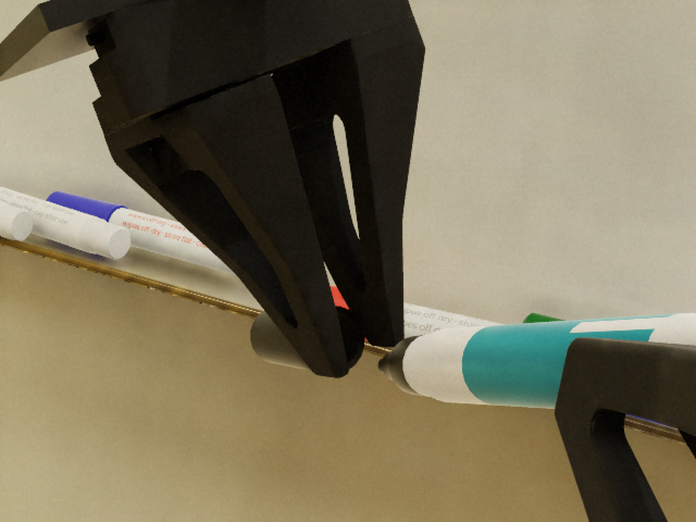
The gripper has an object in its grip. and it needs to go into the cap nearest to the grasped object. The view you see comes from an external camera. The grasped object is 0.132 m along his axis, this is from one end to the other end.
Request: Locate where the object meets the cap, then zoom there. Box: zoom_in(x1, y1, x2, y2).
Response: zoom_in(300, 290, 500, 490)
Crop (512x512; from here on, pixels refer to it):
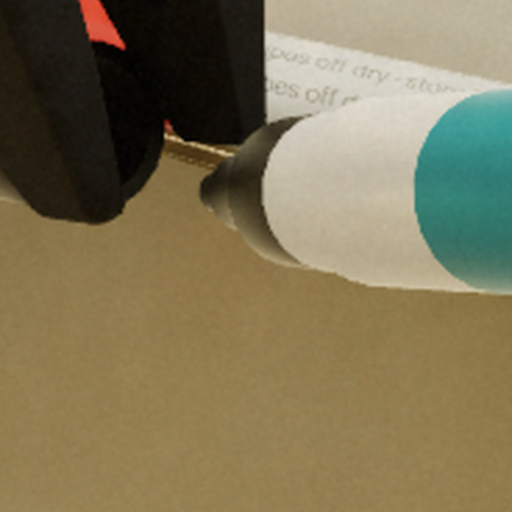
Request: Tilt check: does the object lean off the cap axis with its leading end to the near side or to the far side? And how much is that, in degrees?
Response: 5 deg to the far side
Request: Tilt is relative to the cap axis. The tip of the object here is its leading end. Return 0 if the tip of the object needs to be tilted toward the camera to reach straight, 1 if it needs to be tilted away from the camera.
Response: 0
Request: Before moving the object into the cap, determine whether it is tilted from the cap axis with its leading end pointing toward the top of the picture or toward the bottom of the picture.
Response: down
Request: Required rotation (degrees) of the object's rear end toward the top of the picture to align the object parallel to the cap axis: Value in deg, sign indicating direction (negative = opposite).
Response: -3
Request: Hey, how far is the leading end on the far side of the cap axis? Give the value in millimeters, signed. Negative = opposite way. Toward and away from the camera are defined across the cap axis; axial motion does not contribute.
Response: 2.6
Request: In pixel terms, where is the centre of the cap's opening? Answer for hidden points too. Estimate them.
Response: (87, 127)
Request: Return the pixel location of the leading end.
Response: (208, 192)
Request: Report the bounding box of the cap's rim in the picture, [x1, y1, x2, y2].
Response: [23, 56, 150, 197]
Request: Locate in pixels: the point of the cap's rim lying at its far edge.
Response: (151, 133)
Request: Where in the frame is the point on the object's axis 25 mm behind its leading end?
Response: (324, 191)
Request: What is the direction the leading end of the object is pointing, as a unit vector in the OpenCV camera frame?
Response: [-0.38, 0.08, 0.92]
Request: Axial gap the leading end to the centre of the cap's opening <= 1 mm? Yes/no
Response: no
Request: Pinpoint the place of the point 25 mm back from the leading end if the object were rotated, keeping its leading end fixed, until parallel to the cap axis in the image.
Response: (344, 207)
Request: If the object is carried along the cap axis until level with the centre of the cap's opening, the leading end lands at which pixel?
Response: (106, 180)
